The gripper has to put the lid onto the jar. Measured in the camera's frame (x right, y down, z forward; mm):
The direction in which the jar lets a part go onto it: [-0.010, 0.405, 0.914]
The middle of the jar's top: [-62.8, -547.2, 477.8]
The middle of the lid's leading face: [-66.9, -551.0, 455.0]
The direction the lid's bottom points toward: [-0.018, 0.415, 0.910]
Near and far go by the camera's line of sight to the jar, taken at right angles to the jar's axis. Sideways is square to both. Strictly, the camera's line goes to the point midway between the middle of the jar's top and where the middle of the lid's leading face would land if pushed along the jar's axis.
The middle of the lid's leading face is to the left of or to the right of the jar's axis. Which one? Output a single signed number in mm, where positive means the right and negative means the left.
-4.9
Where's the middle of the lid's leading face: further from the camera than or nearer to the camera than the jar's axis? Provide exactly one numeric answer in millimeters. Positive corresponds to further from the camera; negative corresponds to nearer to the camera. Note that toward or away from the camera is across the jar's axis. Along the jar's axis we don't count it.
-5.4
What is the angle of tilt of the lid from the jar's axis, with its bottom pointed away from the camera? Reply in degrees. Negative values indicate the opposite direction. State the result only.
-1
